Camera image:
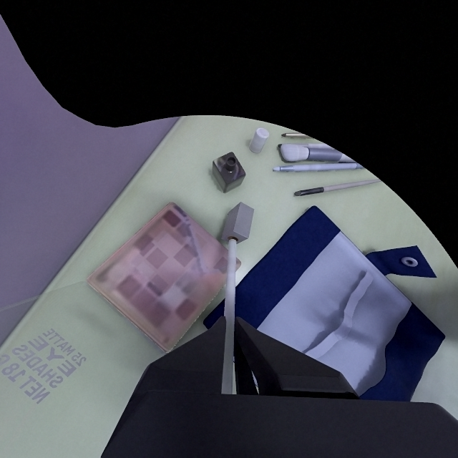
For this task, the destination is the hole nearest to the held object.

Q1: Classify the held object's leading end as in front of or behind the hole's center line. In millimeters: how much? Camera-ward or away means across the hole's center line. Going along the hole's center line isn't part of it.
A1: Unclear from this view: somewhere between 8.0 mm in front and 2.0 mm behind. I'd look again from closer, or from another side.

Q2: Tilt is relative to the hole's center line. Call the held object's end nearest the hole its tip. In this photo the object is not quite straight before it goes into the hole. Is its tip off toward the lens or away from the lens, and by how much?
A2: Away from the lens, 13°

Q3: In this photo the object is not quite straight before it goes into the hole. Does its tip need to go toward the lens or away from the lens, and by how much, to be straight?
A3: Toward the lens, 13°

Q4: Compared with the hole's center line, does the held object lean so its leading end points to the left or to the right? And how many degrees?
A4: 9° left

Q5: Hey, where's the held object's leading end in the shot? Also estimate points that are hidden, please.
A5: [232, 240]

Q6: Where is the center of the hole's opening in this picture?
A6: [233, 239]

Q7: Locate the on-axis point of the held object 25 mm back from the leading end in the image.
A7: [231, 263]

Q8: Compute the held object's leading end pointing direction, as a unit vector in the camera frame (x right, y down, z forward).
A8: [0.05, -0.75, 0.66]

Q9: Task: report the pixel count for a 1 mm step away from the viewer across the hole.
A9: 0.4

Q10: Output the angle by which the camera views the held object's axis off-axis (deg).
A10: 53

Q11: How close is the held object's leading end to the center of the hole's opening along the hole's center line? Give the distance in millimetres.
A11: 3.4 mm

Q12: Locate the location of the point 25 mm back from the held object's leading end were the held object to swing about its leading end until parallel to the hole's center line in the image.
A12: [226, 265]

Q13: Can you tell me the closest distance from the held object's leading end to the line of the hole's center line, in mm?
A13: 3.6
